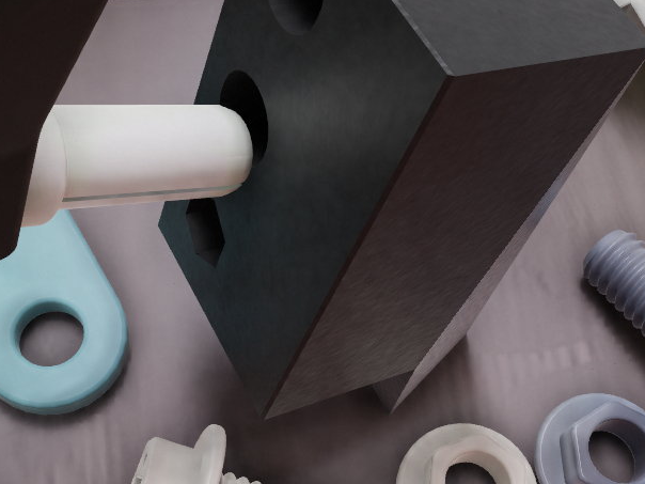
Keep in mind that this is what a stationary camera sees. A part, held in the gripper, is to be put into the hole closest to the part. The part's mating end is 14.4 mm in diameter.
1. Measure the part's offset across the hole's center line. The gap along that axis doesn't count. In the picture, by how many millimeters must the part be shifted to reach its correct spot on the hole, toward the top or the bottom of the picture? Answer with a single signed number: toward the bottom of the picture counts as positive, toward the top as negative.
-5 mm
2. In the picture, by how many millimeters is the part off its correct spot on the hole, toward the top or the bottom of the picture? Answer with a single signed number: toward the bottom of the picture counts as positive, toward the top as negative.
+5 mm
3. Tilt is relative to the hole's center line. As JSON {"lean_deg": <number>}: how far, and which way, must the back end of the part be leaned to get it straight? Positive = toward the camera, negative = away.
{"lean_deg": -12}
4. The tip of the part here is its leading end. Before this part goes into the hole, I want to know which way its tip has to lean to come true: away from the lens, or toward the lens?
Toward the lens
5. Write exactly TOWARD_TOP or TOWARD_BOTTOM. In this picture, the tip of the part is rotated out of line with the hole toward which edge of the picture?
TOWARD_BOTTOM
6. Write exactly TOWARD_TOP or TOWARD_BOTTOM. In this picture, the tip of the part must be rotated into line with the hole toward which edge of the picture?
TOWARD_TOP
